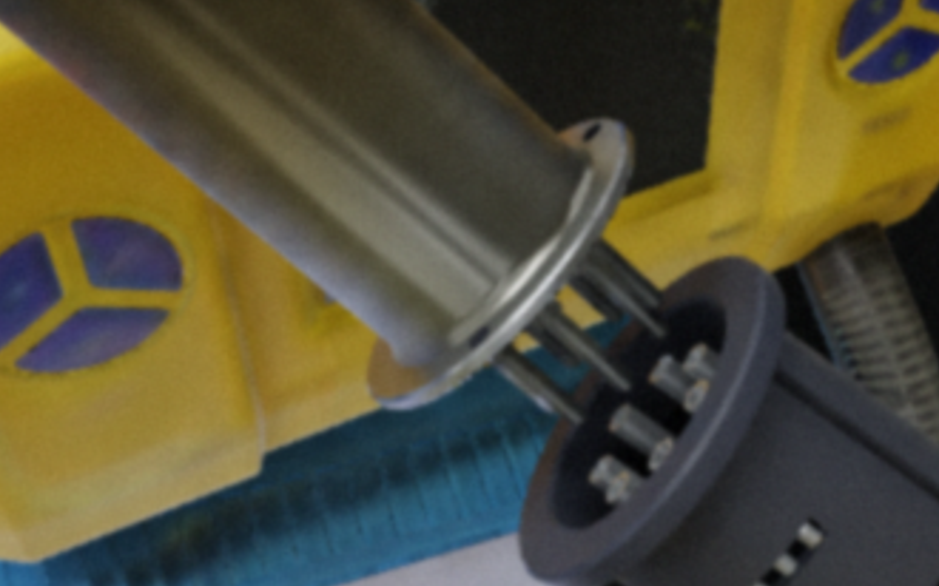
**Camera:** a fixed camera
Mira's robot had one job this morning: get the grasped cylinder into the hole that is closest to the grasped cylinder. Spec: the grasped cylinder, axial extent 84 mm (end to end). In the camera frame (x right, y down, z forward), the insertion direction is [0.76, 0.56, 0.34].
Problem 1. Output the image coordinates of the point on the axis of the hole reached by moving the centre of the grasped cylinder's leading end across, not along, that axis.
(619, 400)
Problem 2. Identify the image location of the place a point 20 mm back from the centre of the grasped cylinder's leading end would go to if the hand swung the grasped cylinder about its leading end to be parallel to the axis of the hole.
(413, 222)
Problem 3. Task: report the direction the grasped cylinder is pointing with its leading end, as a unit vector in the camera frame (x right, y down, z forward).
[0.67, 0.63, 0.40]
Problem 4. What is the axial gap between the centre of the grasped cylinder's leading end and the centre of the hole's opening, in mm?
1
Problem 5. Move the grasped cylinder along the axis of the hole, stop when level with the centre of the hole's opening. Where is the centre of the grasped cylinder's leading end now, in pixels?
(627, 371)
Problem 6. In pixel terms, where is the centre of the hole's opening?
(634, 410)
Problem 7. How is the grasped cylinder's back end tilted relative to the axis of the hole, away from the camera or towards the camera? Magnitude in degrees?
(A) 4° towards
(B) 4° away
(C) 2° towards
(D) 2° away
A
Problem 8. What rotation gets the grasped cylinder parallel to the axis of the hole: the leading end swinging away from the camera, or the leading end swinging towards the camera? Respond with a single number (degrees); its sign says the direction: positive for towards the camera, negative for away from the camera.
4
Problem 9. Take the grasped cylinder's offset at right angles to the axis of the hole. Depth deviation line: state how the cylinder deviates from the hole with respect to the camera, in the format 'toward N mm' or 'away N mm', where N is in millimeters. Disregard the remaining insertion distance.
away 6 mm
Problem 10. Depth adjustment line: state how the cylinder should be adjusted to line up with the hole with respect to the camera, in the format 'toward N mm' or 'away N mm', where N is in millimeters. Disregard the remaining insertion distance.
toward 6 mm
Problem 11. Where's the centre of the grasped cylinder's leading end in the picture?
(614, 362)
